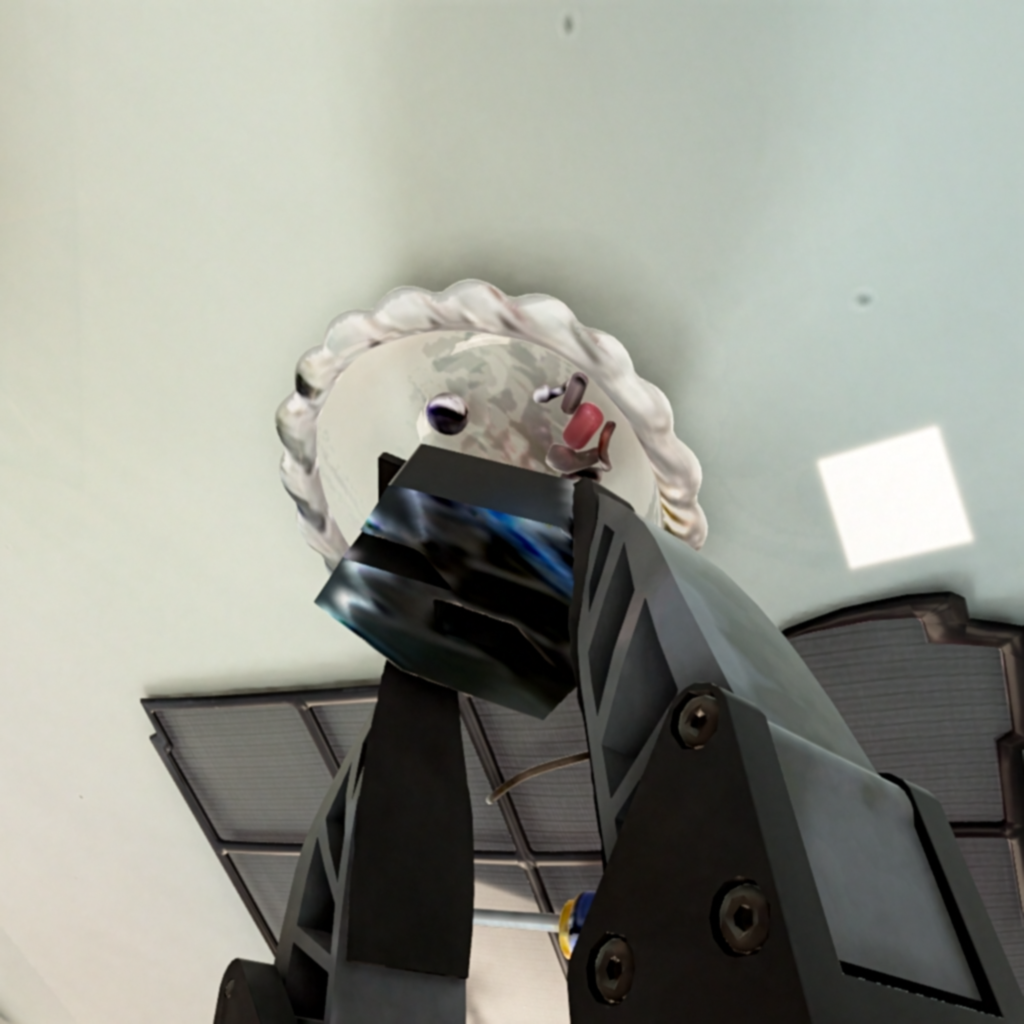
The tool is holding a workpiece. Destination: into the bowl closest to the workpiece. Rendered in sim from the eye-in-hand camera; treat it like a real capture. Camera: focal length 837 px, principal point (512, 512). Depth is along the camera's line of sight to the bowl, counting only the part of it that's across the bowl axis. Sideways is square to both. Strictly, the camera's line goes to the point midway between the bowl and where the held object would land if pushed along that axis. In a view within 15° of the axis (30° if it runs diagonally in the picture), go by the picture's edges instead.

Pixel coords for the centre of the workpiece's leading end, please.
(494, 554)
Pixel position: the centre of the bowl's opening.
(475, 509)
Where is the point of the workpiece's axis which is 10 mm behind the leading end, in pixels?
(478, 584)
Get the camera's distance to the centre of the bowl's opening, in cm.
17.0 cm
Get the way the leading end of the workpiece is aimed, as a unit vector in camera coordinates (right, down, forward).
[0.27, -0.49, 0.83]
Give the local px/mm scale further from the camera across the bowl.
4.1
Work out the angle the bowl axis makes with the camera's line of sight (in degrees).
35
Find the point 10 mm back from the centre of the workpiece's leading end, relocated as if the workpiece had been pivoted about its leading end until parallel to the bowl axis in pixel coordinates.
(477, 583)
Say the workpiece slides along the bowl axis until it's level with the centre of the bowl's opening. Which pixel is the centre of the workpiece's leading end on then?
(511, 524)
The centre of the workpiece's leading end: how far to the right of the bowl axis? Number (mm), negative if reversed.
8
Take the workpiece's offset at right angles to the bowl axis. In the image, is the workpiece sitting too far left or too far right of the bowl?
Right
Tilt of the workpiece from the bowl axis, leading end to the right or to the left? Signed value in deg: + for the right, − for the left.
-1
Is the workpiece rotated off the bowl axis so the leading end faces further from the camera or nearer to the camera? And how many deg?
0 degrees
